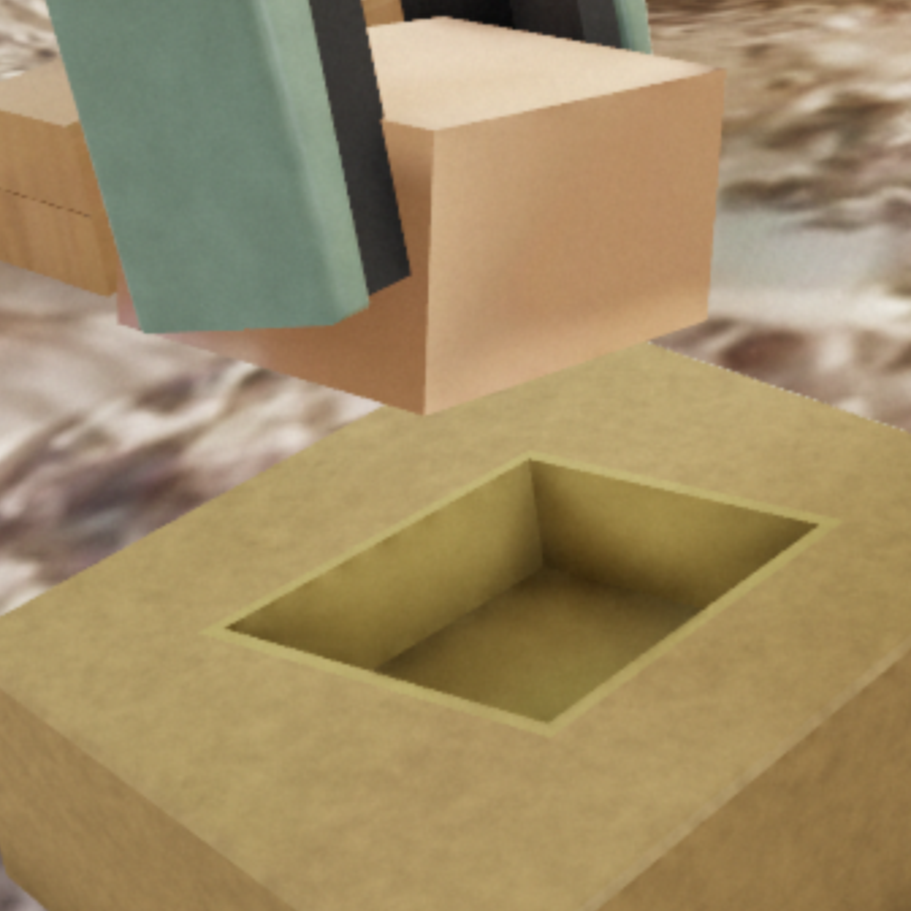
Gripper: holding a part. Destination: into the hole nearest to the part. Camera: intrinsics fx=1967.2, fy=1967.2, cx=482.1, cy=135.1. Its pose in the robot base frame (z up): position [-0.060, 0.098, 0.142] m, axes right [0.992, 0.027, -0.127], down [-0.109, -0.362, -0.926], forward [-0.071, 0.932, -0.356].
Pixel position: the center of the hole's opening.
(524, 576)
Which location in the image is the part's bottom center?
(417, 322)
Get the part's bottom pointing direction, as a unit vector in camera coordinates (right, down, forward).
[-0.04, 0.96, 0.27]
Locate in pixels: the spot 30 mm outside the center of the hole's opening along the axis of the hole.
(487, 314)
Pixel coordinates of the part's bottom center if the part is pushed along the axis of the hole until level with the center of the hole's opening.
(457, 573)
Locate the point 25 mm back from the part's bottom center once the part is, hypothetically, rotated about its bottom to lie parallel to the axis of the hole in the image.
(380, 84)
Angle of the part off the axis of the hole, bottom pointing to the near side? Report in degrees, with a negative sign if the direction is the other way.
4
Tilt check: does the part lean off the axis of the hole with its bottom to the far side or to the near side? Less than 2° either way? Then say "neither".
near side
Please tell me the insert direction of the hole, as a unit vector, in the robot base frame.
[0.00, 0.00, -1.00]
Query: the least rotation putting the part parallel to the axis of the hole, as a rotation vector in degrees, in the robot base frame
[5, -9, 0]
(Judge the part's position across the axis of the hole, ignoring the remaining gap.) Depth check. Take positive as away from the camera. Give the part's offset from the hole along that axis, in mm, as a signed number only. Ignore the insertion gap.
+2
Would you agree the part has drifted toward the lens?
No
